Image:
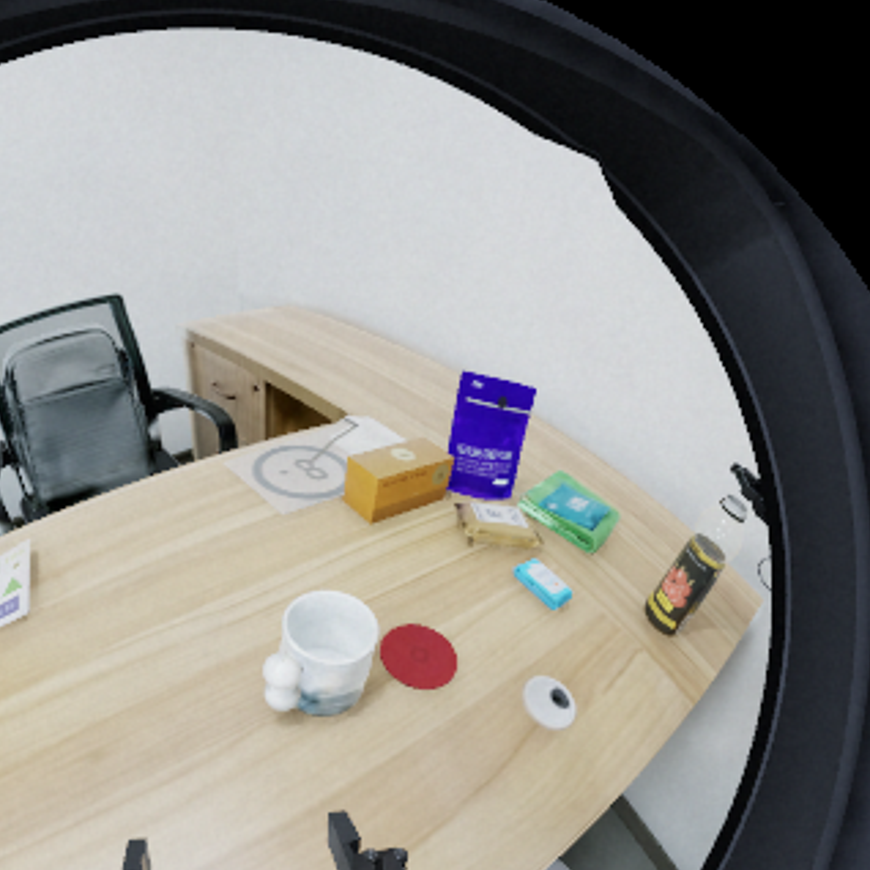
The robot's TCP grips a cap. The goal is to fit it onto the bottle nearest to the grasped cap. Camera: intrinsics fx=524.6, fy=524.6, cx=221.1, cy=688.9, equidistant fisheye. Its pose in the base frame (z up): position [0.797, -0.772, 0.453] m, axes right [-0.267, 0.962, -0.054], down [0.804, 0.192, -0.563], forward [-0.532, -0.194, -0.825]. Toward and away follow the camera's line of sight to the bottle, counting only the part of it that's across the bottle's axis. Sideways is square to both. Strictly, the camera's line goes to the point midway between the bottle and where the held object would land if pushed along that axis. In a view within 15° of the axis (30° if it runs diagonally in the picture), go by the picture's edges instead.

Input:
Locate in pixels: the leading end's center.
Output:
[740, 486]
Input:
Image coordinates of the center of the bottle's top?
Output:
[737, 502]
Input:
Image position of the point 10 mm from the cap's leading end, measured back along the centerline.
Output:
[746, 483]
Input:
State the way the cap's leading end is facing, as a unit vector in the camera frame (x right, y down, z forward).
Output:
[-0.41, 0.28, 0.87]
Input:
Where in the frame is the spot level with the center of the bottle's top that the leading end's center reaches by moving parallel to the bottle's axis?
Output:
[734, 497]
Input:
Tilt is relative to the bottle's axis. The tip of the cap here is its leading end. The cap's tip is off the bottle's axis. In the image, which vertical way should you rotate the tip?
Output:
Down
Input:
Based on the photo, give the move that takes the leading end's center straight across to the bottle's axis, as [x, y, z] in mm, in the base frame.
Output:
[10.6, 0.2, 0.0]
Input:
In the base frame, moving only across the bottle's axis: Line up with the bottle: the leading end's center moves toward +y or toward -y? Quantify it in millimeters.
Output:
Hard to tell from this view: probably between 14 mm -y and 6 mm +y. I'd look again from closer, or from another side.
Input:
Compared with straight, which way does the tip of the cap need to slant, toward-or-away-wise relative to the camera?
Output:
Away from the camera
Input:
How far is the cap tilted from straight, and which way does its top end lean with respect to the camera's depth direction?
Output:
15.8 degrees, top end away from the camera
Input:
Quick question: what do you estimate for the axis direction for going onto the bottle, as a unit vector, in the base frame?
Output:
[0.00, 0.00, -1.00]
